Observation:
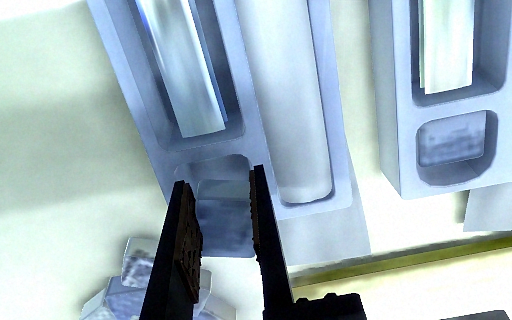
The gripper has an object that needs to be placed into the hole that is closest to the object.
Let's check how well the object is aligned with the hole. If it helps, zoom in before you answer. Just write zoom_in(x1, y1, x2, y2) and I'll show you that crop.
zoom_in(130, 100, 340, 310)
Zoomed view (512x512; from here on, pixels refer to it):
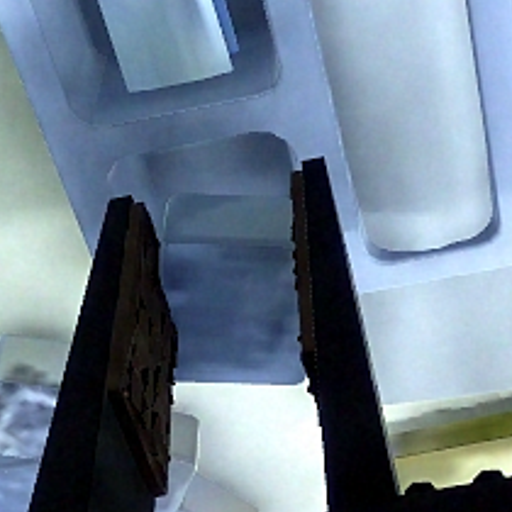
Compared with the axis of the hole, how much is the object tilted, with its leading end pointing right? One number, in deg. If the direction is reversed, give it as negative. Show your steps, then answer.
Leading end at x=239, y=261
10 mm back along its center line: x=237, y=293
If it were straight, that would be at x=238, y=295
The difference has a component of 0.9 px left
At about 5.47 px/mm, that's 0.9 / 5.47 = 0.2 mm
Its rear end leans asin(0.2 / 10) = 1° that way, so its leading end points right
Answer: 1
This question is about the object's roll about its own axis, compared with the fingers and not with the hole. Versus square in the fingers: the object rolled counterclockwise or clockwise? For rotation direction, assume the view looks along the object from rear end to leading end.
clockwise
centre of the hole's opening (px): x=214, y=219
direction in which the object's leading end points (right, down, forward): [-0.03, -0.49, 0.87]
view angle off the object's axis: 36 degrees
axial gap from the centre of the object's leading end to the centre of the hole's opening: 13.7 mm
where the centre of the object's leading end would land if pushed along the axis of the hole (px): x=240, y=218
